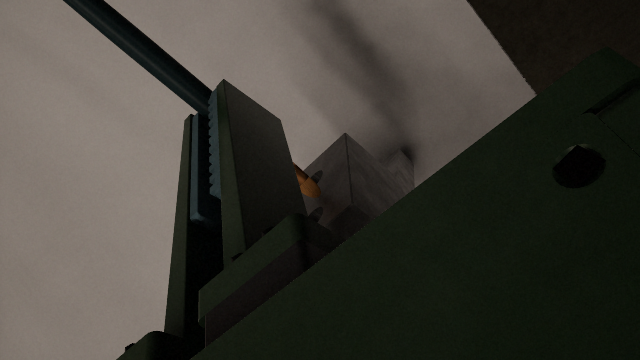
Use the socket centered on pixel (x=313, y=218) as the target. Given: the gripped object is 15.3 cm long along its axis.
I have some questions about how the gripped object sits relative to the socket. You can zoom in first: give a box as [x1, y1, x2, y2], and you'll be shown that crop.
[280, 150, 390, 260]
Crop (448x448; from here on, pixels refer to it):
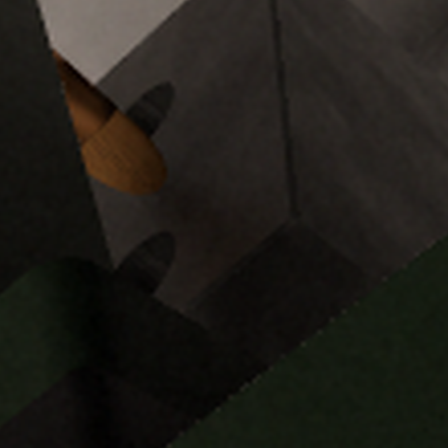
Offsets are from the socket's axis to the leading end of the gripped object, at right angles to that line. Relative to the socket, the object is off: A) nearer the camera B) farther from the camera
B
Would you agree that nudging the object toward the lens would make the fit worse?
No
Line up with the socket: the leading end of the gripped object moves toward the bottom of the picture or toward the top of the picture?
Down
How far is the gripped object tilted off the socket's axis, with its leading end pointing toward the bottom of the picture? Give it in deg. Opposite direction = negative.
1
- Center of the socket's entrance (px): (136, 278)
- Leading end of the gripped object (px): (159, 188)
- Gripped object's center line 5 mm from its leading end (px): (118, 154)
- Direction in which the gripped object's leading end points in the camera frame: [0.70, 0.60, 0.40]
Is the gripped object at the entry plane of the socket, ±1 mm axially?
Yes
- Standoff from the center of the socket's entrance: 0 mm
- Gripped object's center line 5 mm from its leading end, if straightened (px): (117, 155)
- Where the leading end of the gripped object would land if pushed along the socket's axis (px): (162, 191)
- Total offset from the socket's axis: 10 mm
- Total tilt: 2°
